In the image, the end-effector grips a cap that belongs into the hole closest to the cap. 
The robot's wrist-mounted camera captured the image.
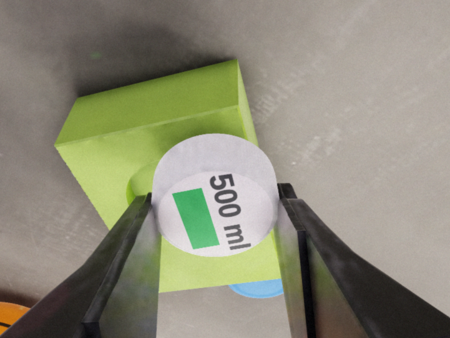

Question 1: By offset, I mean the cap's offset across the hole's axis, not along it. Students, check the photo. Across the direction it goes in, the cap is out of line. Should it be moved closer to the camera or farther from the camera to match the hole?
Farther
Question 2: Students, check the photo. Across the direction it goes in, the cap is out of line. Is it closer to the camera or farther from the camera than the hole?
Closer
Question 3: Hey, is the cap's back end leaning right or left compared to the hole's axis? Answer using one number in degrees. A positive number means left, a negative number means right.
-2.7
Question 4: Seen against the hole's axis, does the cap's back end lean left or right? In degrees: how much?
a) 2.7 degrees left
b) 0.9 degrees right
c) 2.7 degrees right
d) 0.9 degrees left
c
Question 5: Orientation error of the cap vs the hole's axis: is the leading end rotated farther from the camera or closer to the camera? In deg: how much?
4.7 degrees farther
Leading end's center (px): (214, 185)
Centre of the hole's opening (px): (180, 199)
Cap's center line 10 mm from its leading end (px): (215, 210)
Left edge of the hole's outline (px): (126, 195)
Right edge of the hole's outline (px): (234, 204)
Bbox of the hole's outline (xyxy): [126, 157, 234, 234]
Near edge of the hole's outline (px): (182, 157)
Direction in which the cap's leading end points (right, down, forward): [0.01, -0.63, 0.78]
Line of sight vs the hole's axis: 45.6 degrees
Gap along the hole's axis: 14 mm
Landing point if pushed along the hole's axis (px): (215, 152)
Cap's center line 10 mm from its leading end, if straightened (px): (213, 212)
